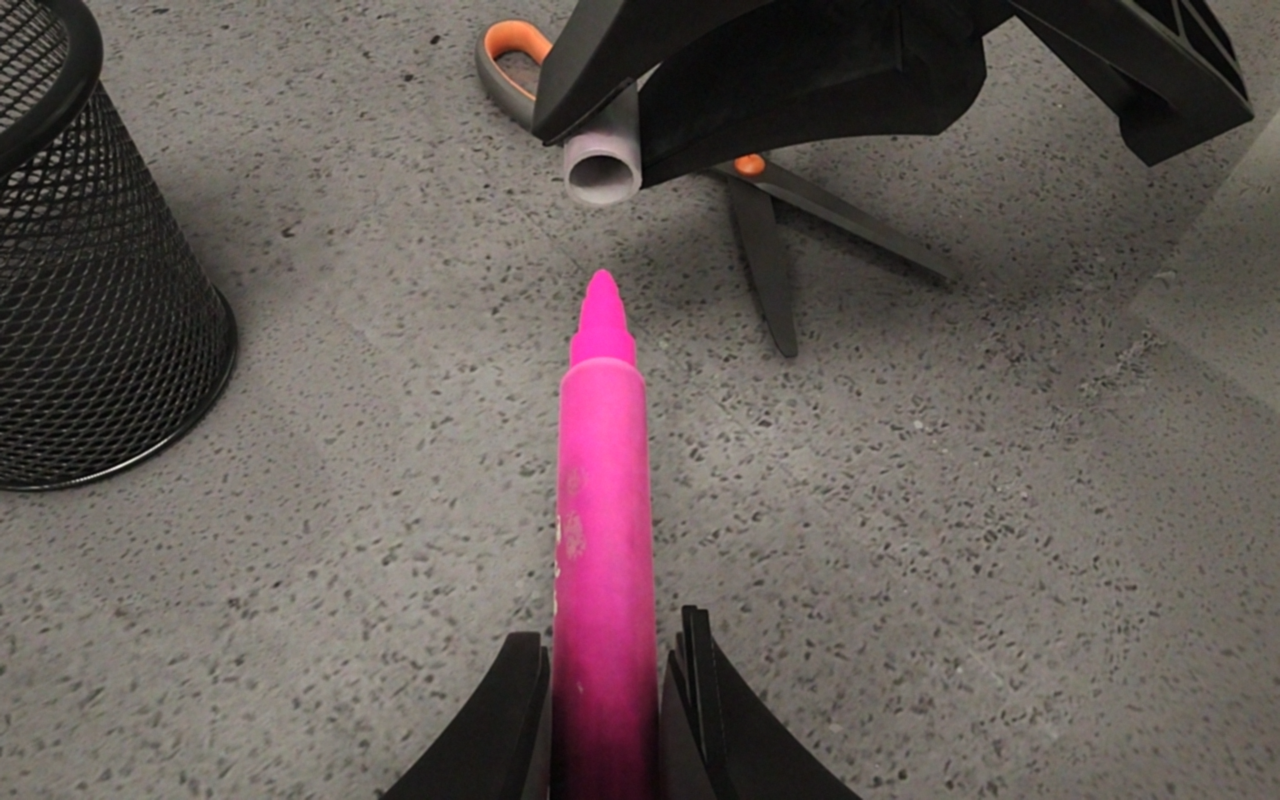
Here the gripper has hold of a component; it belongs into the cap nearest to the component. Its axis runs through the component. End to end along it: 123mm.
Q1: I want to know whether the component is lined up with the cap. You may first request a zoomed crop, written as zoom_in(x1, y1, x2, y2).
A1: zoom_in(440, 100, 730, 390)
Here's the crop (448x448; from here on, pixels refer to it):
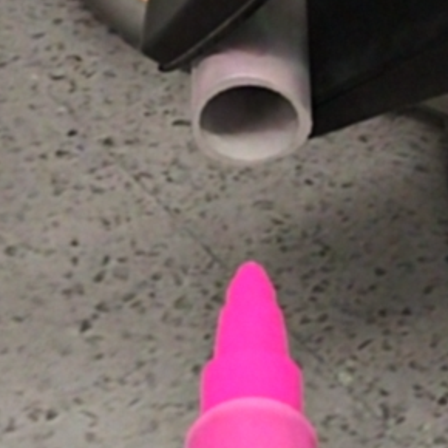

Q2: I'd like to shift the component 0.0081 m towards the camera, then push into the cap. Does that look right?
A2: Yes. It's already straight, so go ahead.
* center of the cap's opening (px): (249, 123)
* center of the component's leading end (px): (250, 265)
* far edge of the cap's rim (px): (249, 160)
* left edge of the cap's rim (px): (198, 123)
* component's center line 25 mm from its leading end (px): (252, 435)
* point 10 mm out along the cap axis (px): (250, 182)
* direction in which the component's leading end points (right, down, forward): [-0.03, -0.85, 0.53]
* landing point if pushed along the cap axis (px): (249, 170)
